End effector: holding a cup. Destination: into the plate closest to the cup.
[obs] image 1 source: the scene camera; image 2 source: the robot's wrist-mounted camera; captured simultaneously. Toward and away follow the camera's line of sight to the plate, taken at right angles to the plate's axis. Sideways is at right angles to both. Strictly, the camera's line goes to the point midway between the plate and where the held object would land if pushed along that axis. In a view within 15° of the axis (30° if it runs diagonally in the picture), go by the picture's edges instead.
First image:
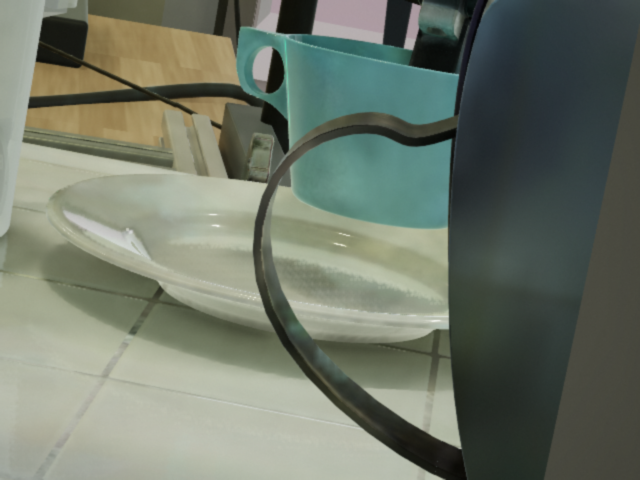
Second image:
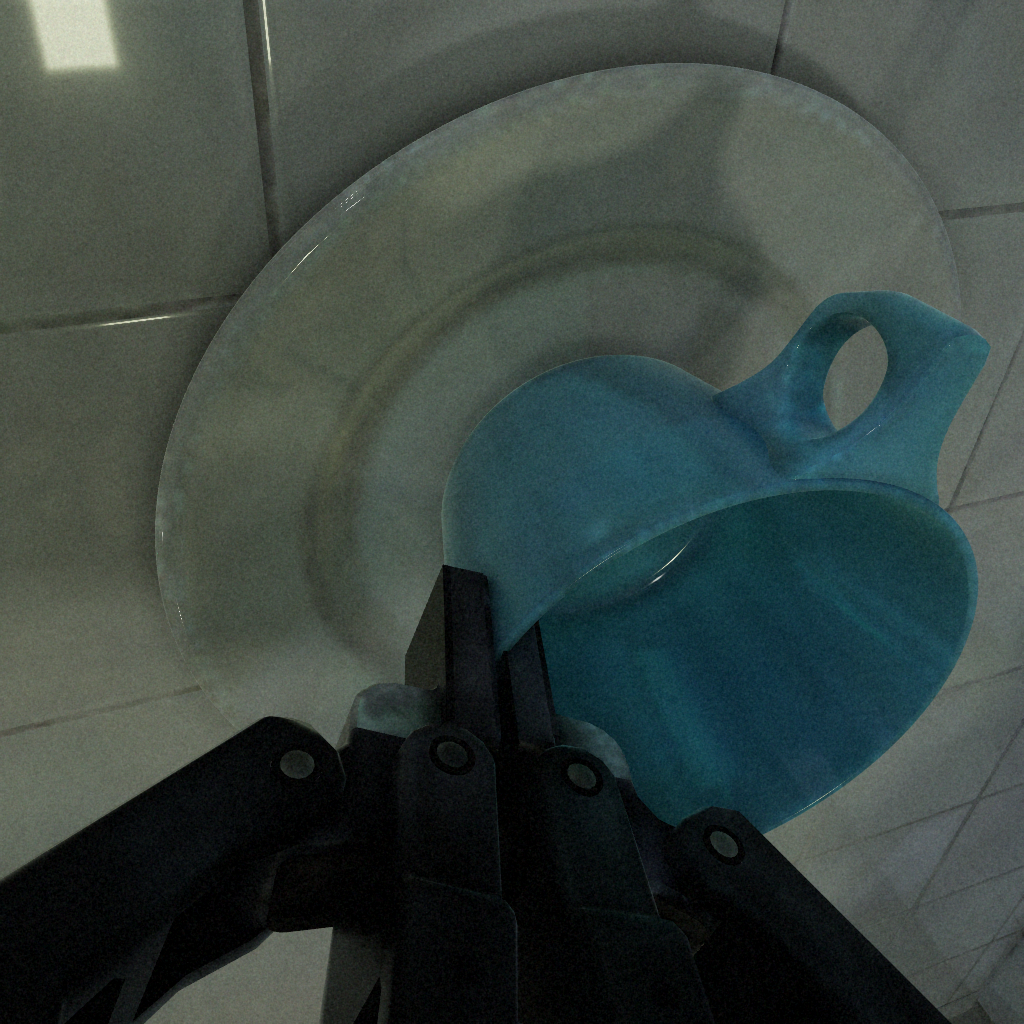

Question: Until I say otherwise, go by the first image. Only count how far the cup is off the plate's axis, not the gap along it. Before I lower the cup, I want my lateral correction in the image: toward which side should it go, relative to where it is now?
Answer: The left.

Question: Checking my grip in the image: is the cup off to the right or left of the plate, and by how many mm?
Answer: Right, 23 mm

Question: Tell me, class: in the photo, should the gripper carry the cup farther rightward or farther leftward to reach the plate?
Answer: It should carry it farther leftward.

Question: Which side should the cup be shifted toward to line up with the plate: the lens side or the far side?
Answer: the lens side

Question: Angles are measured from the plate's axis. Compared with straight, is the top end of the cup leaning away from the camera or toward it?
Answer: Away

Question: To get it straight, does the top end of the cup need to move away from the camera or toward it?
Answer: Toward

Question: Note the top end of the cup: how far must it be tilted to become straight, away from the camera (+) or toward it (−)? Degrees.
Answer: -3°
